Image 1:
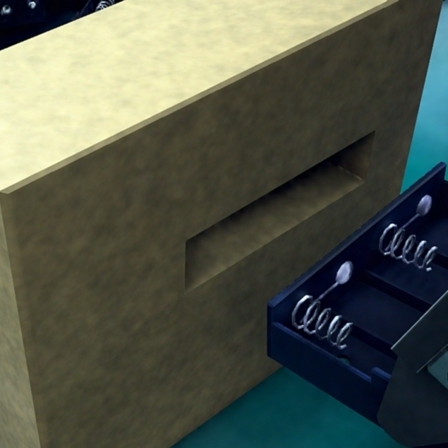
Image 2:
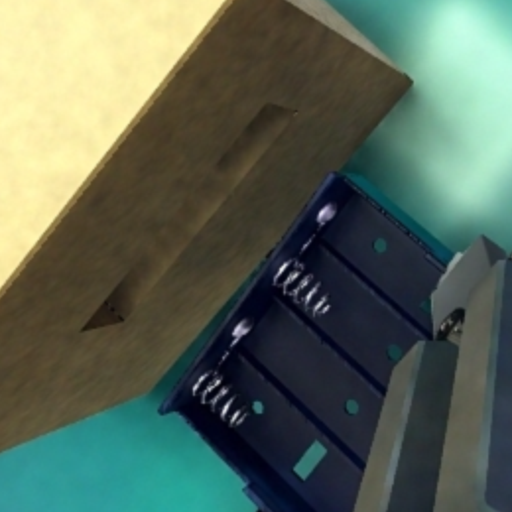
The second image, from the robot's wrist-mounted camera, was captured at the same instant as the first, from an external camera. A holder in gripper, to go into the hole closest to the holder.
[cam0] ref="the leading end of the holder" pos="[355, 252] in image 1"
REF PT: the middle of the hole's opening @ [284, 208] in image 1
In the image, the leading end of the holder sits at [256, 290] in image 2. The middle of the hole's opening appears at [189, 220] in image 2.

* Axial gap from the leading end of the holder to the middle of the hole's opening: 21.1 mm
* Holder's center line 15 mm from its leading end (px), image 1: [416, 282]
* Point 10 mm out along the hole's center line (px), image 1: [316, 229]

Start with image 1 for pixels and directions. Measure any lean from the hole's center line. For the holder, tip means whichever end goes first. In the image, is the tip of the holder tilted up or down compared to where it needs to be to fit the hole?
down

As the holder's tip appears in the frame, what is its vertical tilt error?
Tip tilted down
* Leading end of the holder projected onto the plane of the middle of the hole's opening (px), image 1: [283, 207]
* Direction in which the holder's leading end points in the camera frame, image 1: [-0.65, -0.40, 0.65]
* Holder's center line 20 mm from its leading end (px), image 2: [325, 354]
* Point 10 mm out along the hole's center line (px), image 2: [221, 253]
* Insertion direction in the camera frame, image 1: [-0.60, -0.48, 0.63]
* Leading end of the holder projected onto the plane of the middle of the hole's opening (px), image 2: [188, 221]

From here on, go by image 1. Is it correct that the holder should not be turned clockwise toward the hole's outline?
No

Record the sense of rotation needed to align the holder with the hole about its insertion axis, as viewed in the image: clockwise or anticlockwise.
clockwise
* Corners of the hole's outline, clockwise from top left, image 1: [185, 241], [375, 129], [365, 181], [184, 294]
